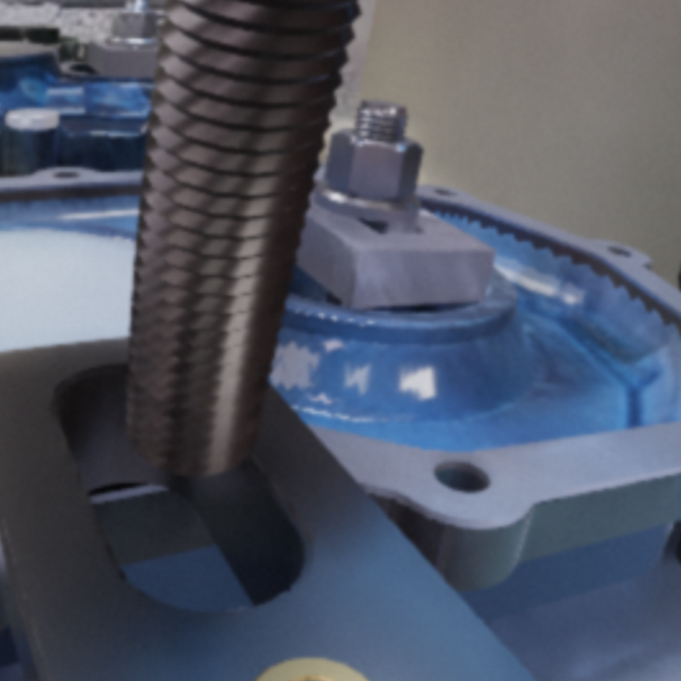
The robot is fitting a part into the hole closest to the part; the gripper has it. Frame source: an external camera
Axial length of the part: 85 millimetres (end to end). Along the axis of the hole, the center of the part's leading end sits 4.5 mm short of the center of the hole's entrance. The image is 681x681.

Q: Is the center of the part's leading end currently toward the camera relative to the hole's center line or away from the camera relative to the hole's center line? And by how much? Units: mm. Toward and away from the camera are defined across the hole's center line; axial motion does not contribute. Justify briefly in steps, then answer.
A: Leading end at (192, 424), hole at (165, 464)
Gap along the axis ≈ 4.5 mm
Pushed straight in, it lands at (190, 458)
Its miss has a component of 6.2 px away from the camera
Scale that way ≈ 4.8 px/mm
Offset = 6.2 / 4.8 = 1.3 mm
So: Away, 1.3 mm

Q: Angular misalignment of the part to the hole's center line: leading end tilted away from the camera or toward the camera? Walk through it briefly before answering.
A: If it were straight, the part would be seen about 60° from end-on
It's seen about 43° from end-on
Its top leans 60 - 43 = 17° toward the camera, so its leading end points away from the camera
So: Away

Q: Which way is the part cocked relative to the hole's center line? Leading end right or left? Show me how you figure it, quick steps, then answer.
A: Leading end at (192, 424)
30 mm back along its center line: (226, 188)
If it were straight, that would be at (214, 151)
The difference has a component of 13.6 px right
At about 10.93 px/mm, that's 13.6 / 10.93 = 1.2 mm
Its top leans asin(1.2 / 30) = 2° that way, so its leading end points left
So: Left

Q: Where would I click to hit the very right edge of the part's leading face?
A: (259, 428)

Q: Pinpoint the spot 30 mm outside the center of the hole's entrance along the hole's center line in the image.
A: (180, 197)

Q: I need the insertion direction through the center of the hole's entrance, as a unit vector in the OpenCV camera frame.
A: [-0.19, 0.83, 0.52]

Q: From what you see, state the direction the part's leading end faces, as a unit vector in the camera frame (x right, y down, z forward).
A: [-0.30, 0.63, 0.72]
